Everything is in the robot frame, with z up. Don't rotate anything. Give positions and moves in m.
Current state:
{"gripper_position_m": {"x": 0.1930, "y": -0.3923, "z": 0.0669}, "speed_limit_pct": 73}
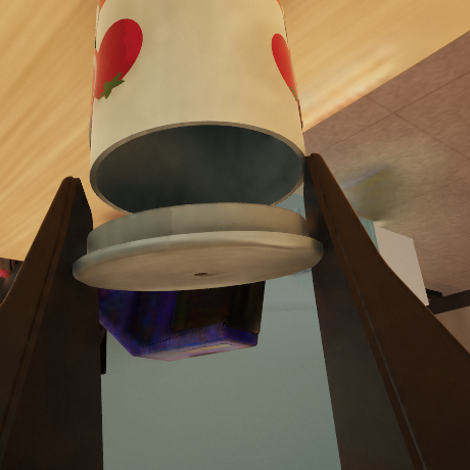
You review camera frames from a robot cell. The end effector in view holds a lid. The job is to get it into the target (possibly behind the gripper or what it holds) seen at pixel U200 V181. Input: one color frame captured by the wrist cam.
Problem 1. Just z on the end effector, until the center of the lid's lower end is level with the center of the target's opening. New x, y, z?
{"x": 0.1930, "y": -0.3923, "z": 0.0544}

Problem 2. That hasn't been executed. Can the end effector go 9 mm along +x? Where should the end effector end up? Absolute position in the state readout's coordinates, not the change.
{"x": 0.2020, "y": -0.3923, "z": 0.0669}

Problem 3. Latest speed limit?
73%
